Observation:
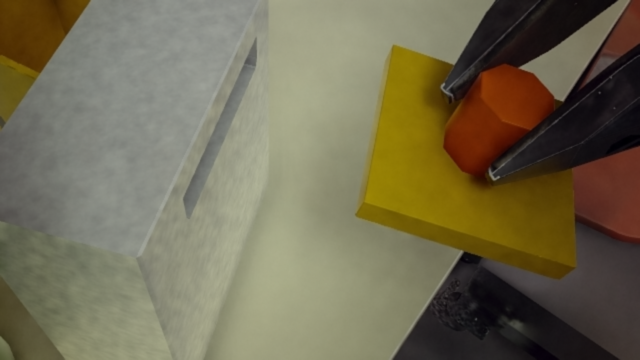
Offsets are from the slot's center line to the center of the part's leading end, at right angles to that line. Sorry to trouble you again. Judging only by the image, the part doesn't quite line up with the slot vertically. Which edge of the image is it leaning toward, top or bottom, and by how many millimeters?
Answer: Top, 7.4 mm
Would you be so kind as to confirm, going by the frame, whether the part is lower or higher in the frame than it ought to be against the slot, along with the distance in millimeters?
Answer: Higher, 7.4 mm
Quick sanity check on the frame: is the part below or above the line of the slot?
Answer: Above
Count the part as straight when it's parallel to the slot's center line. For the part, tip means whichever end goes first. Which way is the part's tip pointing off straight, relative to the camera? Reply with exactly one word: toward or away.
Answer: toward
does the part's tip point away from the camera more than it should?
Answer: no
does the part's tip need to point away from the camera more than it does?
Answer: yes
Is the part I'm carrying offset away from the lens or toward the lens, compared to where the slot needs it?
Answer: It's offset away from the lens.
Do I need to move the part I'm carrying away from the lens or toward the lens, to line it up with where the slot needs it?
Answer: I need to move it toward the lens.
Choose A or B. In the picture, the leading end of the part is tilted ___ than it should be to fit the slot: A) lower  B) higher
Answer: B
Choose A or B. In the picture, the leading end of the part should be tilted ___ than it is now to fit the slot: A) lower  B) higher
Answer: A
